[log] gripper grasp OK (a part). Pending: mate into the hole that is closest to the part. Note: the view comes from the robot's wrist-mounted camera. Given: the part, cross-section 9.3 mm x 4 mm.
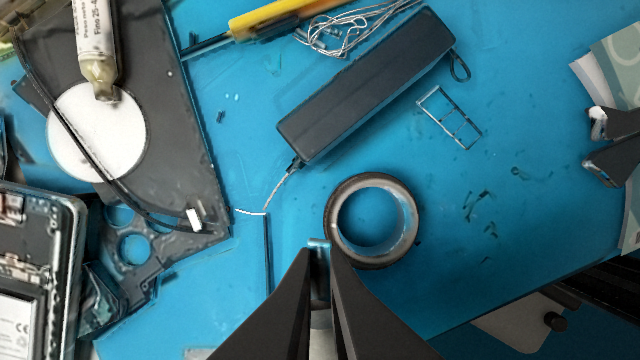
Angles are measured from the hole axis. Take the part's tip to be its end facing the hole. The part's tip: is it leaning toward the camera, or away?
away
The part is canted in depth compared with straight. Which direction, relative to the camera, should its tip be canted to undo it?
Toward the camera
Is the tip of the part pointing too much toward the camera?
No
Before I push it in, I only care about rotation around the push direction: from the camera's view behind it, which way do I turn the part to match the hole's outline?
Counterclockwise
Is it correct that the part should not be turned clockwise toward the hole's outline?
Yes
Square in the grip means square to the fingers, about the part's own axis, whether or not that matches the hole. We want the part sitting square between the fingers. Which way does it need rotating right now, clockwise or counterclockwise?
It needs rotating counterclockwise, by 15.4°.
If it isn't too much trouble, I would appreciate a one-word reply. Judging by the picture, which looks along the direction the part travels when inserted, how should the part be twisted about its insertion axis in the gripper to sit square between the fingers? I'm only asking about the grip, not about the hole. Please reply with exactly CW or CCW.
CCW
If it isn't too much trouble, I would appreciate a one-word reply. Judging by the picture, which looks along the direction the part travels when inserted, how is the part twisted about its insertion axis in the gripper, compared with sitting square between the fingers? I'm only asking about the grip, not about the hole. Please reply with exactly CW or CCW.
CW
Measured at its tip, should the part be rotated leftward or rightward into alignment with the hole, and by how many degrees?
Rightward, 5.1°
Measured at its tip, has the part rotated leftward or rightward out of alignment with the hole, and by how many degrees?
Leftward, 5.1°
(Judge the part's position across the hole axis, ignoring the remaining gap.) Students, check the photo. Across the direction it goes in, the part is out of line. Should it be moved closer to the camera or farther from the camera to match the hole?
Farther
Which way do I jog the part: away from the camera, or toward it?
away
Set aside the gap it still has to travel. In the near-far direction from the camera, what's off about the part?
It's too near the camera.
